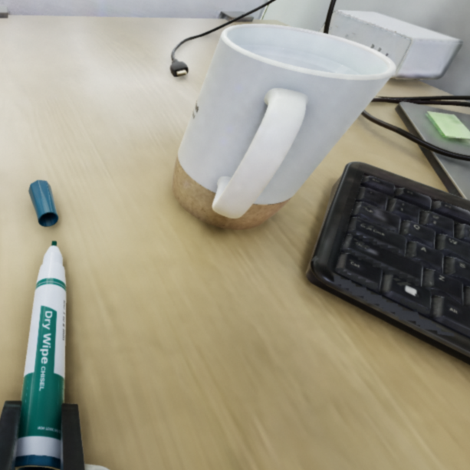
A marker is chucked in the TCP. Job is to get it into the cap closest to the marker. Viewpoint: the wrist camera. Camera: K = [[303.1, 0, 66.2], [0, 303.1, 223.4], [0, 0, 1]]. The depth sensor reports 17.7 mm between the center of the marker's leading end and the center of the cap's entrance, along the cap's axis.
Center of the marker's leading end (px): (54, 241)
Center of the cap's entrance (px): (48, 219)
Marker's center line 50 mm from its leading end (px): (49, 306)
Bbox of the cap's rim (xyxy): [39, 212, 57, 226]
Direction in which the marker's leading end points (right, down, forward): [0.02, -0.67, 0.74]
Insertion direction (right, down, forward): [-0.24, -0.71, 0.67]
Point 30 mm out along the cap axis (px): (57, 252)
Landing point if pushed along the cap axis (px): (49, 223)
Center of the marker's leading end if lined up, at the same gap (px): (53, 238)
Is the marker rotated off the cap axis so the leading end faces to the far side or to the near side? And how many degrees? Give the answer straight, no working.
Far side, 7°
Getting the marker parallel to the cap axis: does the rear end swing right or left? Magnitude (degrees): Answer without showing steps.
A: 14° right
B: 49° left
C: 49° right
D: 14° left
A
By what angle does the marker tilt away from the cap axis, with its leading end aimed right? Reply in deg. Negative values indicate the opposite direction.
+14
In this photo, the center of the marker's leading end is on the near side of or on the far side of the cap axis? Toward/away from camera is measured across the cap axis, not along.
Far side
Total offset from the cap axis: 3.7 mm
